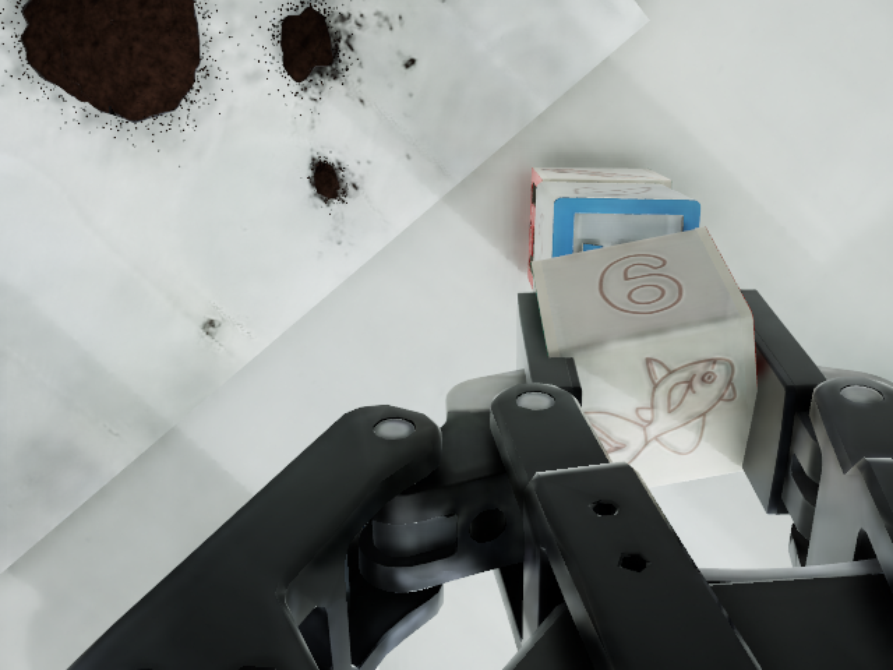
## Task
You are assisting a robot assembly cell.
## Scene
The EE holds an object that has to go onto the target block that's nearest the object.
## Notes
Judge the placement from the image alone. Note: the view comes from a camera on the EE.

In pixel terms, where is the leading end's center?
[626, 314]
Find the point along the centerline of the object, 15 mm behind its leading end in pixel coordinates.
[642, 361]
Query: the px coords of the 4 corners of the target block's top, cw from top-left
[553, 196], [703, 199], [690, 340], [547, 338]
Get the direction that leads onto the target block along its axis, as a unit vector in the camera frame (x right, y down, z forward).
[-0.01, -0.26, 0.96]
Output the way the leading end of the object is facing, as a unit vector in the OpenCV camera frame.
[-0.02, -0.53, 0.85]
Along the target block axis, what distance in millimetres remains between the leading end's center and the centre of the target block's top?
26.5 mm
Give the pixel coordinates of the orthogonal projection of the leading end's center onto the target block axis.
[651, 299]
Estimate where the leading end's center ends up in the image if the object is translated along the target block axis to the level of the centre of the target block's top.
[602, 283]
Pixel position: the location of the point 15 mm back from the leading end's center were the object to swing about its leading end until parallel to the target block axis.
[644, 337]
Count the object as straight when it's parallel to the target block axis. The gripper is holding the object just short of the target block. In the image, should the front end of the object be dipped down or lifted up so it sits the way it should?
down
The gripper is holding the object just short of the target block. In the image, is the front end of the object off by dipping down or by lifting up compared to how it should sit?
up
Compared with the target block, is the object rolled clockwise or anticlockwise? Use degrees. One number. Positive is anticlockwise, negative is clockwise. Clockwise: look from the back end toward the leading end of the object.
14
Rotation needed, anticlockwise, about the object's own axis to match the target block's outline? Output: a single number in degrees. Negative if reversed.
-14
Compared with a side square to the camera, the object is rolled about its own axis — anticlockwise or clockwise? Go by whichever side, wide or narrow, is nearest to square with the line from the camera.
Clockwise
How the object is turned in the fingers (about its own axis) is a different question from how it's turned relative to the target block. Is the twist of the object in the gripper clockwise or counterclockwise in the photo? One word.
counterclockwise
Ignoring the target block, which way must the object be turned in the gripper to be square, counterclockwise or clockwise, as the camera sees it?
It must be turned clockwise in the gripper.
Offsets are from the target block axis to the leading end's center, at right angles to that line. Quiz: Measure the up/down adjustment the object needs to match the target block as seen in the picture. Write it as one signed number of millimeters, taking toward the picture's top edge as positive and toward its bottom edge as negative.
+2.7 mm
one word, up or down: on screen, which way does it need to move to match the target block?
up
